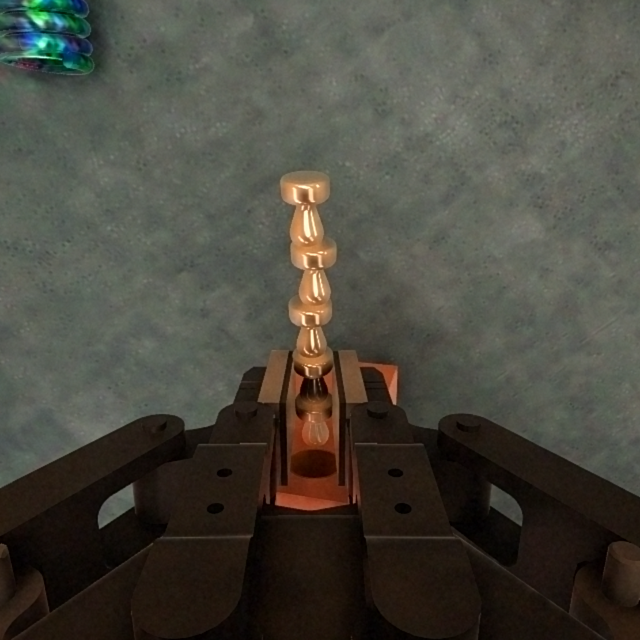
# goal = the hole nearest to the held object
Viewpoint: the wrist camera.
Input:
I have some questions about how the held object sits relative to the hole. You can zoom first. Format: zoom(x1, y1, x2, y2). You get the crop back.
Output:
zoom(200, 310, 440, 550)
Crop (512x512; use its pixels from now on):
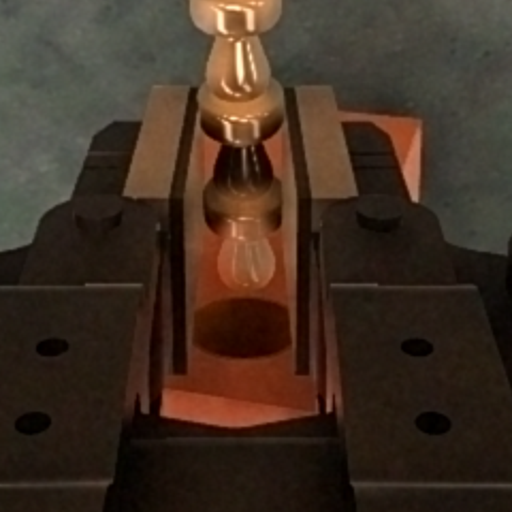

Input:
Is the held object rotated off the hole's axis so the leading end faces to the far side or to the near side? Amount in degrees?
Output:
far side, 14.2 degrees

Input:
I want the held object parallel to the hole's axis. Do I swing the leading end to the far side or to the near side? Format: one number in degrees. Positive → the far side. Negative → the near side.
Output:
-14.2

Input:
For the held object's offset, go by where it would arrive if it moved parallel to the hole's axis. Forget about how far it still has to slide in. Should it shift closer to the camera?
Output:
Yes

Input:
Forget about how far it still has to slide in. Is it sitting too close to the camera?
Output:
No

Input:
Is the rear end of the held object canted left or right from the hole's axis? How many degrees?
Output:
left, 1.2 degrees
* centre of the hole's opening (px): (245, 327)
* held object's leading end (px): (246, 277)
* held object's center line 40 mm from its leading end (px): (238, 46)
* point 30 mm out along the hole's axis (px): (243, 133)
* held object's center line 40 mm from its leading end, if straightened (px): (244, 14)
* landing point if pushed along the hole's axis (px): (246, 313)
